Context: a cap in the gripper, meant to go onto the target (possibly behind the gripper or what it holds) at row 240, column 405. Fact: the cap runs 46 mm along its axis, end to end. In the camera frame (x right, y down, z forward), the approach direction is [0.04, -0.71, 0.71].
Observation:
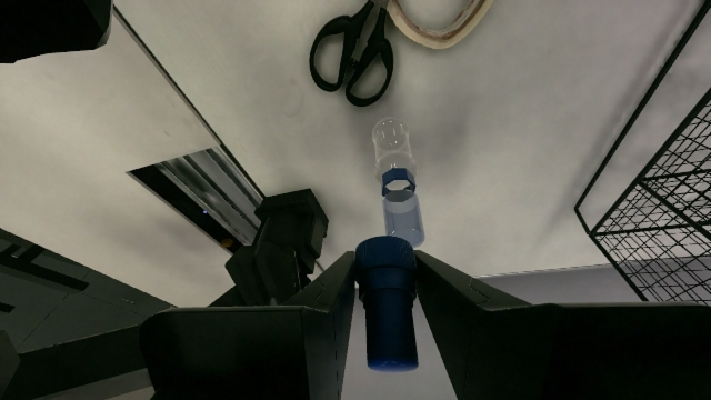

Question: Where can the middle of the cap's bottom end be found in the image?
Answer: (383, 252)

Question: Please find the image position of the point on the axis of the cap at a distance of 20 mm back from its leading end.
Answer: (387, 294)

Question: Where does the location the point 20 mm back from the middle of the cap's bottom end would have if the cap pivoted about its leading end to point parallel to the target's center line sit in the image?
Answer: (386, 293)

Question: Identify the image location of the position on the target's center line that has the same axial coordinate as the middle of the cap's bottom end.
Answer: (408, 259)

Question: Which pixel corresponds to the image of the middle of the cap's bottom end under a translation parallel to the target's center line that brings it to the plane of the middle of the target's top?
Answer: (382, 232)

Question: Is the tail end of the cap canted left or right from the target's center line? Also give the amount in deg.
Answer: 1 degree right

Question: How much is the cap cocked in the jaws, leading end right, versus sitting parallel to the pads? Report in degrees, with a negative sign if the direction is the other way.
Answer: 1

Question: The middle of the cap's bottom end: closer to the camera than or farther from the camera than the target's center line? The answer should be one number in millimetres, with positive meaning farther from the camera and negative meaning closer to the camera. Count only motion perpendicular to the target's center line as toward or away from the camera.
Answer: -8

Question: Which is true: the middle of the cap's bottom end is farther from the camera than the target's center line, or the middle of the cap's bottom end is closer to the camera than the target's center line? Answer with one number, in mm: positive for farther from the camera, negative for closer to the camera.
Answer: -8
